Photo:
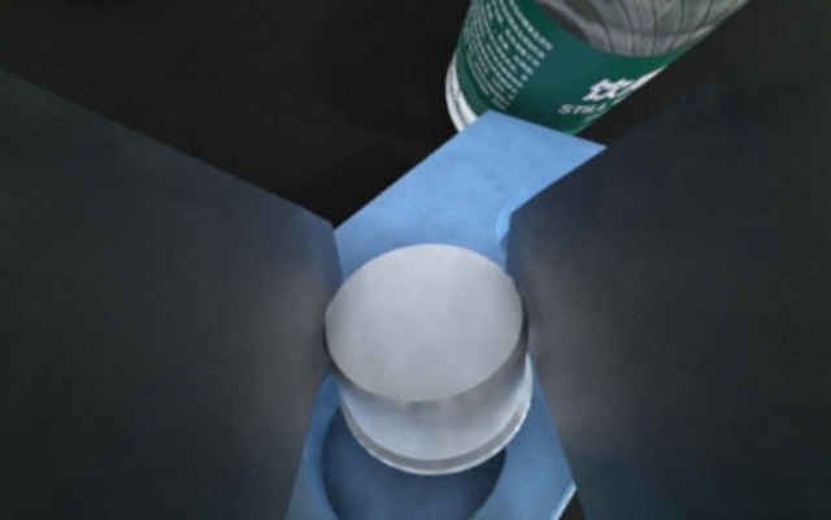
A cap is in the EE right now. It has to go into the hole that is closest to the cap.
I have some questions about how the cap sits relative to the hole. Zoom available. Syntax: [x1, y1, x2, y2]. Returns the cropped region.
[170, 70, 620, 520]
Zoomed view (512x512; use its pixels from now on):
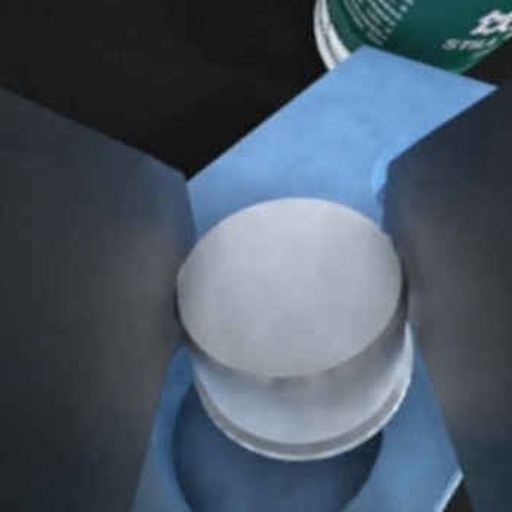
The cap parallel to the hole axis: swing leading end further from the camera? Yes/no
Yes
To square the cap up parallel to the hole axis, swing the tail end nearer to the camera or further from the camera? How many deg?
Nearer, 4°
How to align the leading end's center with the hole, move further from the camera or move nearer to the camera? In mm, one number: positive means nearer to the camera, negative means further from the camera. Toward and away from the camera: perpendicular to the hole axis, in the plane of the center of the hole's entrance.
4.8
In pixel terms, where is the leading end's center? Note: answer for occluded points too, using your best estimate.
(300, 346)
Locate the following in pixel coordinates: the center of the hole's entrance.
(266, 402)
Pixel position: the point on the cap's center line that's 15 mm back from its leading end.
(289, 285)
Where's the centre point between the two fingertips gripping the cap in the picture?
(279, 197)
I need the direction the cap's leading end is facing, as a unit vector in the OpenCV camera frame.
[0.13, 0.71, 0.69]
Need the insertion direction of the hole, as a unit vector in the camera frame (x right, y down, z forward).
[0.13, 0.66, 0.74]
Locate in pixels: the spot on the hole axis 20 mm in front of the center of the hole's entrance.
(239, 338)
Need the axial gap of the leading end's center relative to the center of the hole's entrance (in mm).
3.7 mm
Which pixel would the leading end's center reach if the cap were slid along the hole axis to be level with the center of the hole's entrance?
(303, 357)
